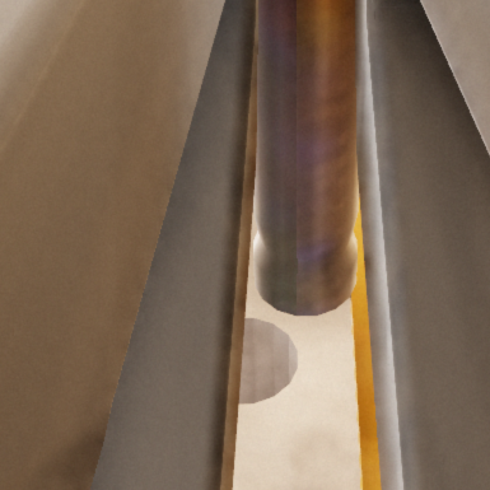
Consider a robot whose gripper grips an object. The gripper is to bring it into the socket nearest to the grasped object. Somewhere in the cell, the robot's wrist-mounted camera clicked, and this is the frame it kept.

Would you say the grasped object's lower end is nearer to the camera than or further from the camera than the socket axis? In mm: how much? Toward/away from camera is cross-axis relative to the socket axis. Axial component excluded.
3 mm nearer
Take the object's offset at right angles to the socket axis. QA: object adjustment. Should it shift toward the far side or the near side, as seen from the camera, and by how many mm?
Far side, 3 mm
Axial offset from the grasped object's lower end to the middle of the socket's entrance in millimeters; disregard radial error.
13 mm
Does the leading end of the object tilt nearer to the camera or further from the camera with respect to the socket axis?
further
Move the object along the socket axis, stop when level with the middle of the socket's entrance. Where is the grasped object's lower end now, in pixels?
(305, 389)
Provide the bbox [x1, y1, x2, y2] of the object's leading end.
[254, 243, 356, 322]
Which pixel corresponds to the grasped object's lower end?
(305, 281)
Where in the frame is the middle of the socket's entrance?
(242, 360)
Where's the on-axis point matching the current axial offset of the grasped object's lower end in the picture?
(236, 251)
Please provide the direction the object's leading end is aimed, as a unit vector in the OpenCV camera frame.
[-0.10, 0.62, 0.78]
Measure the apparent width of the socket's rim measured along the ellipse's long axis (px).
114
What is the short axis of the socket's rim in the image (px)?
86
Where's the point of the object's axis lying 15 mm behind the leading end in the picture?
(305, 137)
